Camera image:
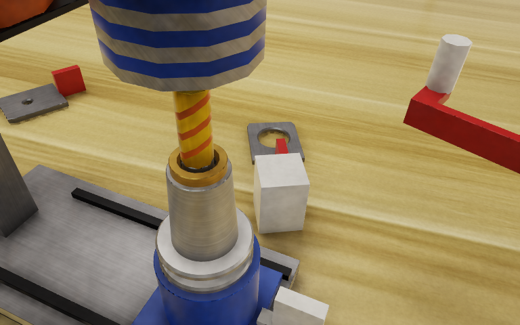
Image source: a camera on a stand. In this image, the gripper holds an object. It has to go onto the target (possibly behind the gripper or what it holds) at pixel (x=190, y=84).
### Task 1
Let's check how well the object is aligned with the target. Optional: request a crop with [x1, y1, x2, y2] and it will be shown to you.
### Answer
[80, 0, 310, 230]
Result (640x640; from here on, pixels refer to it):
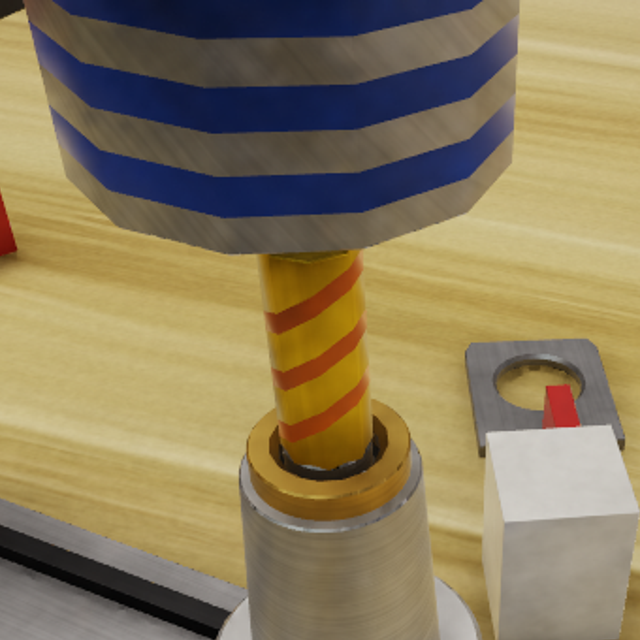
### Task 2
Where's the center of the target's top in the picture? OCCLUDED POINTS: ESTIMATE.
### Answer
(308, 235)
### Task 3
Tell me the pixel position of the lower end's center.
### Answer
(295, 146)
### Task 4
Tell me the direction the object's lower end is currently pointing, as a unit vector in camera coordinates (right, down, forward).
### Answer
[-0.04, 0.76, 0.65]
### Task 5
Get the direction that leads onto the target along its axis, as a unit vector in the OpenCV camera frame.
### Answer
[-0.03, 0.75, 0.66]
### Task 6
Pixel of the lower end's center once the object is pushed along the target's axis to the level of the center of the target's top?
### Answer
(303, 235)
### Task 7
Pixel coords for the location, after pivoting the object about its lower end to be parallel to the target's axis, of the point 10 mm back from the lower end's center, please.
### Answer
(286, 55)
